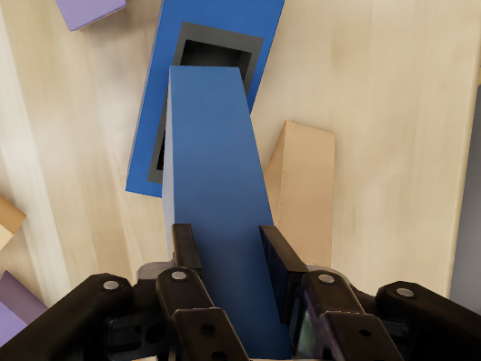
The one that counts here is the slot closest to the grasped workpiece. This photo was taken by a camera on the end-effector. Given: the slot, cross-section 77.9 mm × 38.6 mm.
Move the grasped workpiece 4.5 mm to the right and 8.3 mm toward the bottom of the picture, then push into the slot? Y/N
No. That move goes the wrong way. Roll the grasped workpiece 9° clockwise, as seen from its tail end. Move the grasped workpiece 4.5 mm to the right and 8.3 mm toward the top of the picture. Then guide it straight in.
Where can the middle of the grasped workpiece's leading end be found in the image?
(197, 137)
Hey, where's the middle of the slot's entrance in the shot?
(201, 114)
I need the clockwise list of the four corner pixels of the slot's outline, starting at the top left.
(185, 38), (252, 52), (215, 181), (155, 169)
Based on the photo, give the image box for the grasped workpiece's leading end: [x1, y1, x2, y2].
[161, 64, 238, 202]
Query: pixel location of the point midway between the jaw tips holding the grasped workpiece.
(221, 247)
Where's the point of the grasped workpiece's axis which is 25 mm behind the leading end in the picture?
(203, 147)
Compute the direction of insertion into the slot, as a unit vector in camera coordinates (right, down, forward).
[0.02, -0.40, 0.91]
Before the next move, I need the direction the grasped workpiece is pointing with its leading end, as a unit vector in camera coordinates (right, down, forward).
[0.02, -0.38, 0.92]
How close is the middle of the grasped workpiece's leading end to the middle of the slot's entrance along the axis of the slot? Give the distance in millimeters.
Hard to tell from nearly end-on: probably 5 to 34 mm. A look from the side would help.
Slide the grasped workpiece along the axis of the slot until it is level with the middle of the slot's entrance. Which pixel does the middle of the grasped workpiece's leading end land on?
(193, 128)
